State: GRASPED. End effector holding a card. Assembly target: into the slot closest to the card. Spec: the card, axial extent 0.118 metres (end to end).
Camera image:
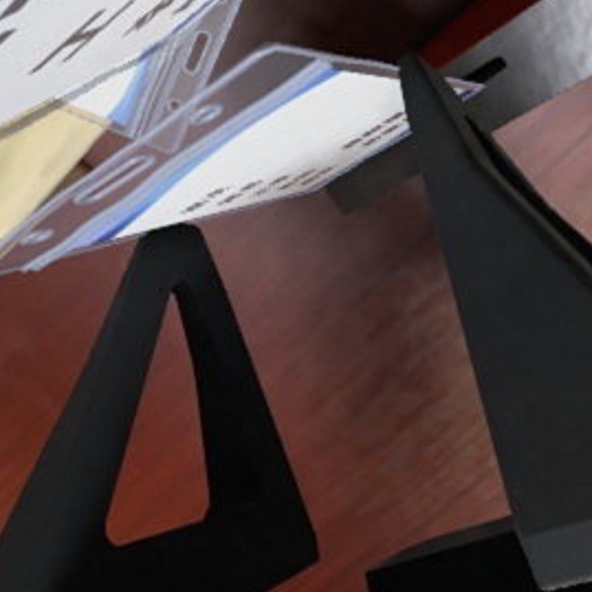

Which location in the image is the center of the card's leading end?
(393, 141)
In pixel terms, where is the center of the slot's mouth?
(419, 115)
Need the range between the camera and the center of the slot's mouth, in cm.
20.5 cm
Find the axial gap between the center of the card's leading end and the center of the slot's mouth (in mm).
26.0 mm
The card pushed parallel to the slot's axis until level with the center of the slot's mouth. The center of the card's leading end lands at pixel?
(421, 116)
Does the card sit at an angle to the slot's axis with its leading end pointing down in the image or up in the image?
down
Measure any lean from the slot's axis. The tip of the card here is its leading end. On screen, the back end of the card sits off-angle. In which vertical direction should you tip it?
Down
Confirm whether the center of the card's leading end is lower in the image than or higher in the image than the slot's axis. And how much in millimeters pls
lower, 0.3 mm
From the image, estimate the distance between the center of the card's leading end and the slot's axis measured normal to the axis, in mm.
0.7 mm
